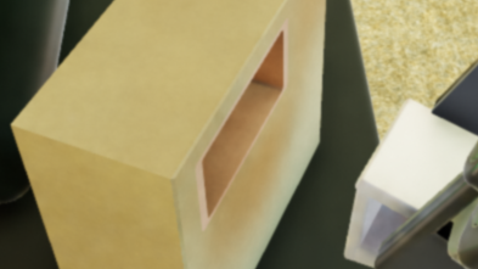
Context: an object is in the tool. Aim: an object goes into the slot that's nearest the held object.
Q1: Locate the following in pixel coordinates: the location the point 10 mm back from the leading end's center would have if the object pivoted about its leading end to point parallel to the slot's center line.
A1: x=418, y=185

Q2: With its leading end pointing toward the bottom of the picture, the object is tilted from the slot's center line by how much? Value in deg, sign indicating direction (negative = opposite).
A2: +1

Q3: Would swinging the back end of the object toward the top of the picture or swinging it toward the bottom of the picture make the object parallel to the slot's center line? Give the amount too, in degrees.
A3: 1° down

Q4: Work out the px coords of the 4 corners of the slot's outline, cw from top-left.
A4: x=283, y=28, x=283, y=89, x=208, y=219, x=201, y=160

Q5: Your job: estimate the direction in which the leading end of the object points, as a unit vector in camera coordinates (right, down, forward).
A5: [-0.92, -0.27, 0.28]

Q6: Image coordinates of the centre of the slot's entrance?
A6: x=246, y=121

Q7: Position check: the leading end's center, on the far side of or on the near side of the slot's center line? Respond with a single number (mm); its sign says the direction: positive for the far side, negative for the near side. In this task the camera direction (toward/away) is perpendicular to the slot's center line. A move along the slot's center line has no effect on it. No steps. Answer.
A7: +3.2

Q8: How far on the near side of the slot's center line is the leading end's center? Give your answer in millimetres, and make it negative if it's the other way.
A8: -3.2

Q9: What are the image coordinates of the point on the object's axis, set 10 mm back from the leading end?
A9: x=418, y=184

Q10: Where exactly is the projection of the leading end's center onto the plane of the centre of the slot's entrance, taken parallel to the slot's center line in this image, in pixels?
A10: x=247, y=131

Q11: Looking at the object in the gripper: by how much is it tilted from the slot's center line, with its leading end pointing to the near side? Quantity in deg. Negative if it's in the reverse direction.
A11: 0

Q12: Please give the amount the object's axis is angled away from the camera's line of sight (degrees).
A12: 82

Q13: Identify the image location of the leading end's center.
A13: x=375, y=171

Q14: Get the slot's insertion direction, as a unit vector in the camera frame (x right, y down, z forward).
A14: [-0.92, -0.28, 0.29]

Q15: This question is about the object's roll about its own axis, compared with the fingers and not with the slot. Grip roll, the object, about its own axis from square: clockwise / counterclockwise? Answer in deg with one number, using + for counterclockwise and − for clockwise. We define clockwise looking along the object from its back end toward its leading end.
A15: -16

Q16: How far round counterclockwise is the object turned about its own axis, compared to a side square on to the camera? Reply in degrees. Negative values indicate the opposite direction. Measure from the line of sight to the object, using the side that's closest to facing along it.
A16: +30

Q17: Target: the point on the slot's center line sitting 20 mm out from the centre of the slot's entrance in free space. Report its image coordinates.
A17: x=328, y=146

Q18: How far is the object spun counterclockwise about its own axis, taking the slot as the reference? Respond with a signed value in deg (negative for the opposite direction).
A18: -21

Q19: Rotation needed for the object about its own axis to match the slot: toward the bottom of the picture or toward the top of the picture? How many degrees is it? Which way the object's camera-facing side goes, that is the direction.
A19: 21° down

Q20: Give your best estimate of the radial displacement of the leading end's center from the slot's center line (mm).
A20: 3.9
